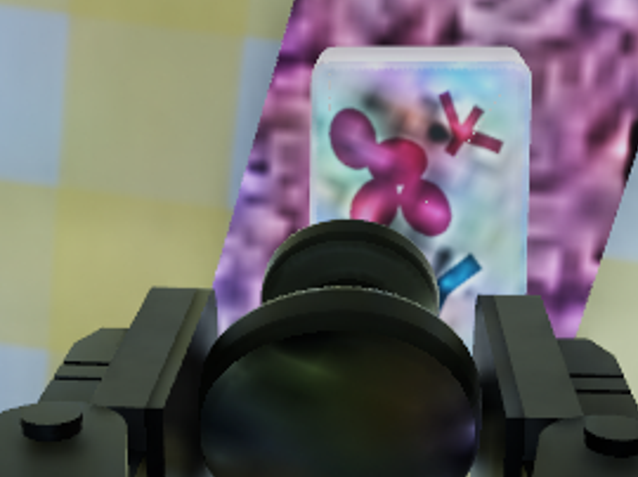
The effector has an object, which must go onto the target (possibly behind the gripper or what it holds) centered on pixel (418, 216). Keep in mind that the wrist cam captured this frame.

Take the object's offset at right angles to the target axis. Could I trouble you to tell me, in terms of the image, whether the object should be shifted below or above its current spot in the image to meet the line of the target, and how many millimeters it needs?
Above, 2 mm
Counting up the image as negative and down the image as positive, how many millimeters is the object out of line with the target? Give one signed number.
+2 mm
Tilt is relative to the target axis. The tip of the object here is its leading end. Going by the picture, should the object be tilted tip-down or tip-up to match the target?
tip-down
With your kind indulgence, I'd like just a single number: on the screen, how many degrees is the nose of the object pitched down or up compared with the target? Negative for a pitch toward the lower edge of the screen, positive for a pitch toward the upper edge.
+19.2°
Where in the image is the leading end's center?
(350, 290)
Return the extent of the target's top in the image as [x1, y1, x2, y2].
[308, 62, 533, 363]
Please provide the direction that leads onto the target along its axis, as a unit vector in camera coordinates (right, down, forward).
[0.06, -0.27, 0.96]
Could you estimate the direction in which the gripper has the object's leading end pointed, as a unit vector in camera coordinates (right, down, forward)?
[0.05, -0.57, 0.82]
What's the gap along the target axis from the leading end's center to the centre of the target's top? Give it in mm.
Unclear when looking along the axis: roughly 21 to 42 mm. A side view would help.
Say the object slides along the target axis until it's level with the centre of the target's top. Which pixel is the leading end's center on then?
(358, 230)
